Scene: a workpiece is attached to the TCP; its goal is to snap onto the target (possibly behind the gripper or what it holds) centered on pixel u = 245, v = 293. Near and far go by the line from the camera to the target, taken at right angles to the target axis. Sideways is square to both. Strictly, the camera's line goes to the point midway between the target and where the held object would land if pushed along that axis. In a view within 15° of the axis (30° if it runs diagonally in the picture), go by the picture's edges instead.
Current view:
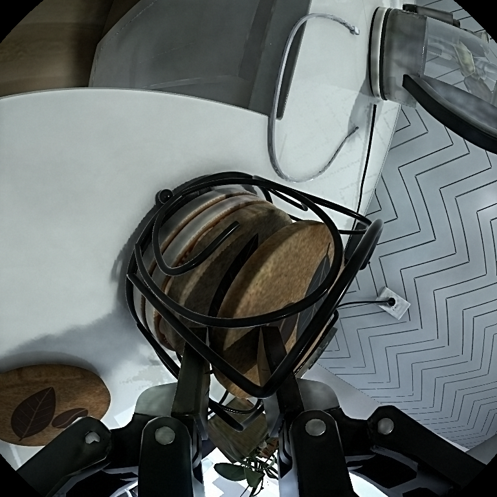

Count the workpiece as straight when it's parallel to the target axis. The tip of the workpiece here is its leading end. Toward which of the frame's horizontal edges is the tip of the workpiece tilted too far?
Toward the bottom edge
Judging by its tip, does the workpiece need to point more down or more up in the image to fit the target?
up
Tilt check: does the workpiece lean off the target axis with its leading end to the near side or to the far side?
far side
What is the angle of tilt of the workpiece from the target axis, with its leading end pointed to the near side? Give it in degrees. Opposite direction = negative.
-15.9
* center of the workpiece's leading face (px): [287, 313]
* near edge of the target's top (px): [200, 262]
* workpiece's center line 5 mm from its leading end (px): [295, 317]
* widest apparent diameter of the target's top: 179 px
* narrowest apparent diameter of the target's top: 76 px
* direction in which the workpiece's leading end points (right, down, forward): [-0.68, -0.27, 0.68]
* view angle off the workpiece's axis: 63.7 degrees
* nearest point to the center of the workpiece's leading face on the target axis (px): [282, 320]
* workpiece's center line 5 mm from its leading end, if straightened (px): [295, 318]
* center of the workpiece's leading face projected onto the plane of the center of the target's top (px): [249, 287]
